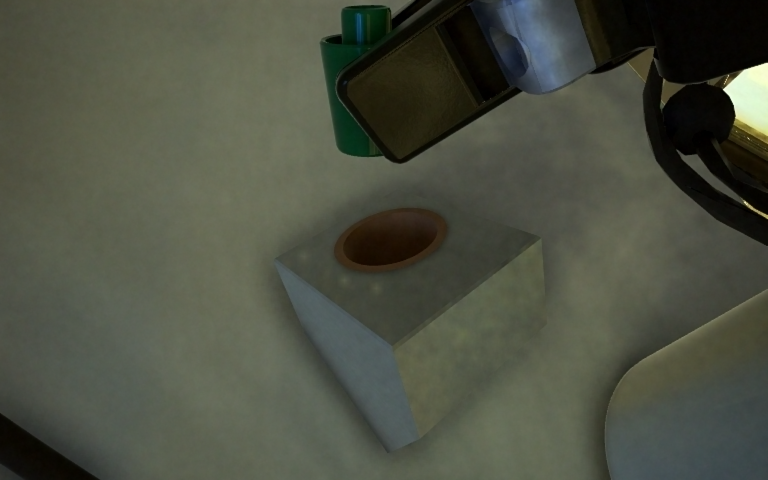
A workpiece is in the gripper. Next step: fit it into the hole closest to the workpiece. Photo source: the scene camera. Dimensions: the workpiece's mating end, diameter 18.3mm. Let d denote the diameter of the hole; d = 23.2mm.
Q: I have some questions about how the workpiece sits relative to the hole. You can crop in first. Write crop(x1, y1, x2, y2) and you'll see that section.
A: crop(230, 0, 590, 360)
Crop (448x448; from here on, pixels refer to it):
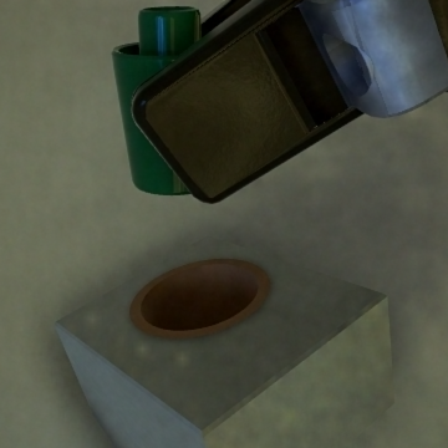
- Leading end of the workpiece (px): (175, 180)
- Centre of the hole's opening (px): (198, 294)
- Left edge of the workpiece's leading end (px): (131, 183)
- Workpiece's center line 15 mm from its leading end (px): (172, 93)
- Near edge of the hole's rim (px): (206, 327)
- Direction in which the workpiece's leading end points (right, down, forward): [0.02, 0.86, 0.51]
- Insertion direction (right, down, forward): [0.23, 0.83, 0.51]

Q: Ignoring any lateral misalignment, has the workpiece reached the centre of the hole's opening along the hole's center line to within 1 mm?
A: No
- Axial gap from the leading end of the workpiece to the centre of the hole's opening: 21.7 mm
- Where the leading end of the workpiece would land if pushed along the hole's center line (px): (202, 282)

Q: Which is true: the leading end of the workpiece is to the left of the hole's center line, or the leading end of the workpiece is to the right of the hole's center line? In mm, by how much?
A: Right, 1.3 mm

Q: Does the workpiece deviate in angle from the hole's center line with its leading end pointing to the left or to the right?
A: Left

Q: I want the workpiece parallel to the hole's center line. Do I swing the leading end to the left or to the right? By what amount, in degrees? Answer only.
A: Right, 12.0°

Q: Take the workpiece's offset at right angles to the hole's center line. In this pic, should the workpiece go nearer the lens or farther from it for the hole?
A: Nearer

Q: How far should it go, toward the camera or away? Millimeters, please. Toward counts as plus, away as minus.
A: +4.4 mm
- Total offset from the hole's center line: 4.6 mm
